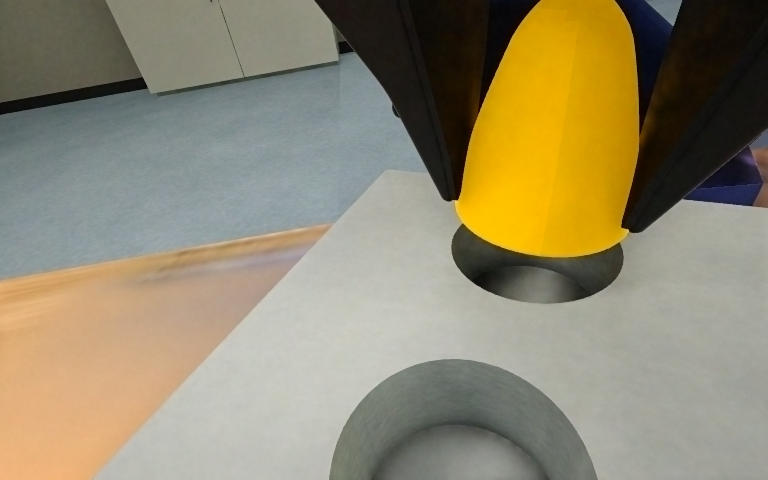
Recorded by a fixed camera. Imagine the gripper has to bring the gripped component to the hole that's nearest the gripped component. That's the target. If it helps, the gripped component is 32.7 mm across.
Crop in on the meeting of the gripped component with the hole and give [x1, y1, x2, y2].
[250, 0, 670, 420]
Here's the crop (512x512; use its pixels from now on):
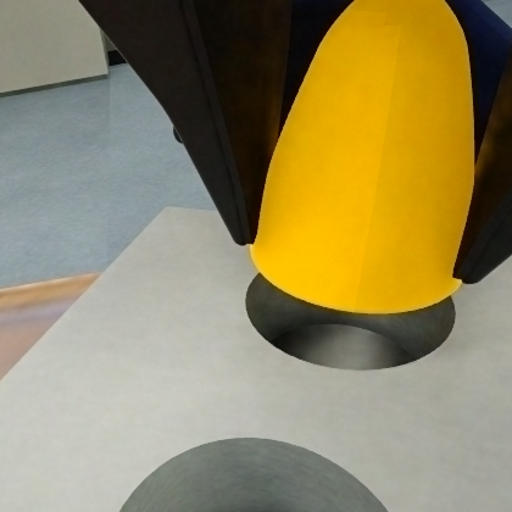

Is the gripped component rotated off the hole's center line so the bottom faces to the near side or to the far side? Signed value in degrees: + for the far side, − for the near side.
-3

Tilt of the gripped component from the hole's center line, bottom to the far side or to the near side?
Near side

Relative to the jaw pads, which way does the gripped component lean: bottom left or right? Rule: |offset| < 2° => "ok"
ok

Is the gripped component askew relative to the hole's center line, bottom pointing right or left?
Left

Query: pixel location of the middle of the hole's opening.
(344, 298)

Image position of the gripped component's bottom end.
(350, 254)

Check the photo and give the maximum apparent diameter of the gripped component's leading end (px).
215

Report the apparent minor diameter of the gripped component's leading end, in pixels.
104

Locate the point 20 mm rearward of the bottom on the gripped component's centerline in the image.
(373, 132)

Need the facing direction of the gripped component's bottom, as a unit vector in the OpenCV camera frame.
[0.07, 0.81, 0.58]

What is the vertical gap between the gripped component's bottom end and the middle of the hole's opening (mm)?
9

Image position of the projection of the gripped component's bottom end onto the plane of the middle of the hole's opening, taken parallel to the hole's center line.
(346, 298)
